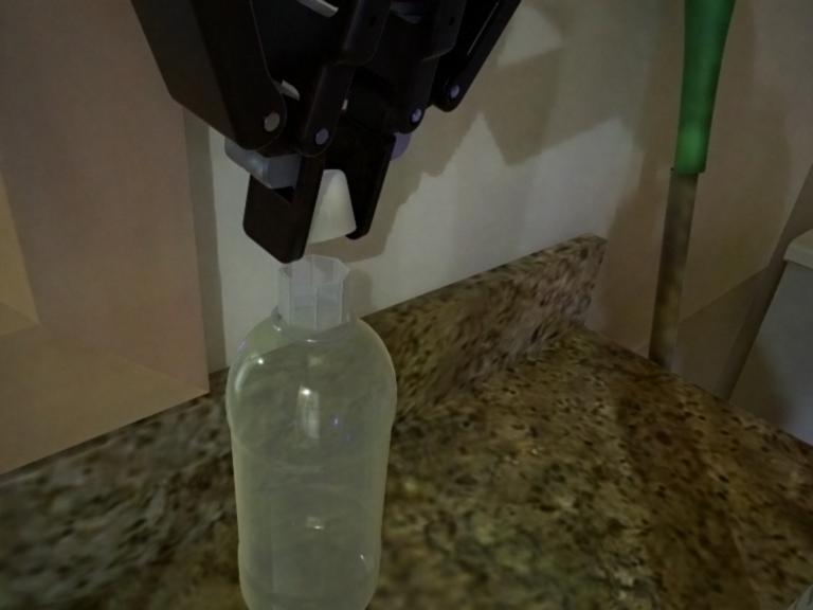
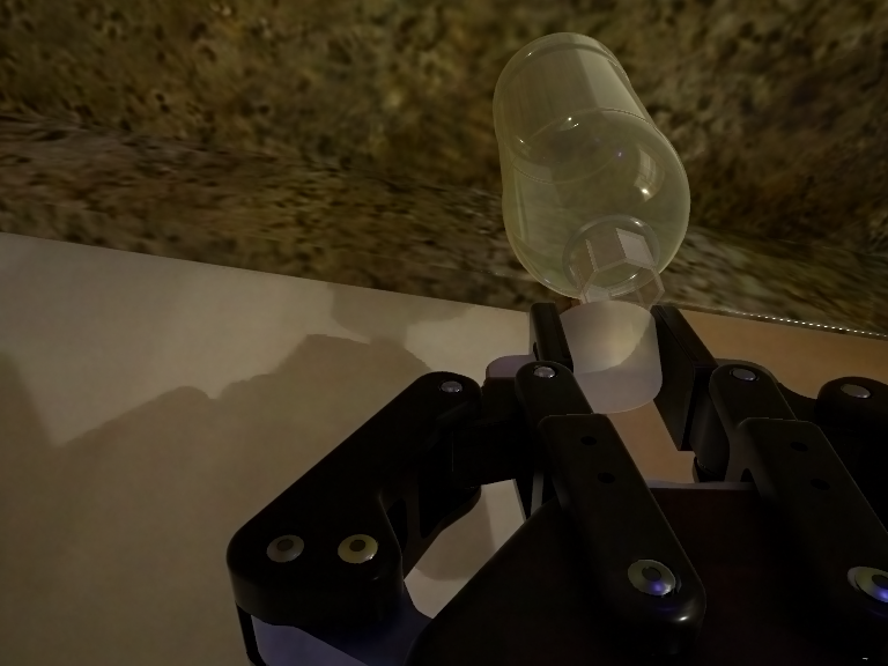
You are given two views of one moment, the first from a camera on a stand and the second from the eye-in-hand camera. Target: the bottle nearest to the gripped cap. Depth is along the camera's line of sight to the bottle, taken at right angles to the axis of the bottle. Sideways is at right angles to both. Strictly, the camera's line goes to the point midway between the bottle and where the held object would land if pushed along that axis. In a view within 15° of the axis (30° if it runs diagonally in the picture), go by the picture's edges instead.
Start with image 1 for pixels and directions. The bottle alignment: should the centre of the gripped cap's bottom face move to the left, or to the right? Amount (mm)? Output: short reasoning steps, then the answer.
Leading end at (313, 236), bottle at (314, 269)
Gap along the axis ≈ 7.7 mm
Pushed straight on, it lands at (313, 257)
Its miss has a component of 1.3 px to the left
Scale that way ≈ 3.13 px/mm
Offset = 1.3 / 3.13 = 0.4 mm
So: Right, 0.4 mm

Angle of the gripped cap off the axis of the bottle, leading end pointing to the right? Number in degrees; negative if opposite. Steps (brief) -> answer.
Leading end at (313, 236)
10 mm back along its center line: (307, 205)
If it were straight, that would be at (314, 206)
The difference has a component of 6.7 px to the left
At about 3.21 px/mm, that's 6.7 / 3.21 = 2.1 mm
Its back end leans asin(2.1 / 10) = 12° that way, so its leading end points to the right
So: 12

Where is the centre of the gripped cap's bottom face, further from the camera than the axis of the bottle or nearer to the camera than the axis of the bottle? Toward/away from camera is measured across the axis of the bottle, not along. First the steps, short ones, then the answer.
Image 1: leading end at (313, 236), bottle at (314, 269)
Image 2: leading end at (601, 329), bottle at (622, 293)
Let g be the gap along the axis, d the offset away from image 1's camera, and s the offset to the right in image 1
s ≈ -0.4 mm
In image 1 it looks 10.9 mm out along the axis: 0.89 g + 0.46 d = 10.9
In image 2 it looks -8.0 mm across the axis (right is positive): -0.93 d - 0.36 s = -8.0
Solving: g = 7.7 mm, d = 8.8 mm
So: Further

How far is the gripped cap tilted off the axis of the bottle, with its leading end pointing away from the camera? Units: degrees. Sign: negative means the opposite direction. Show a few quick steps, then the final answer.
If it were straight, the gripped cap would be seen about 66° from end-on
It's seen about 81° from end-on
Its back end leans 81 - 66 = 15° further from the camera, so its leading end points nearer to the camera
So: -15
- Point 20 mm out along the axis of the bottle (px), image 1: (315, 210)
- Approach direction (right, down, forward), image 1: [-0.09, 0.86, 0.50]
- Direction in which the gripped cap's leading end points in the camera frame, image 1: [0.16, 0.94, 0.29]
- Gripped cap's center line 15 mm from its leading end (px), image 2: (606, 379)
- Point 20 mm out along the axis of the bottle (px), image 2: (637, 340)
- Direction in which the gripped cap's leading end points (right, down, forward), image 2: [0.05, -0.85, 0.52]
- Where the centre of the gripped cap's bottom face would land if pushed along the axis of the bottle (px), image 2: (596, 312)

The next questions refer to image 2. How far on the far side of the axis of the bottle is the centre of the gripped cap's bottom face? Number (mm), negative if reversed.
3.8

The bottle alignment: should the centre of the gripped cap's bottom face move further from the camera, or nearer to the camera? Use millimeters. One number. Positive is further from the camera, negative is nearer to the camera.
-3.8

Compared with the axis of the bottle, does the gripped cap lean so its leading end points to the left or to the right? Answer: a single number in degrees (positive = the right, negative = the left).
9
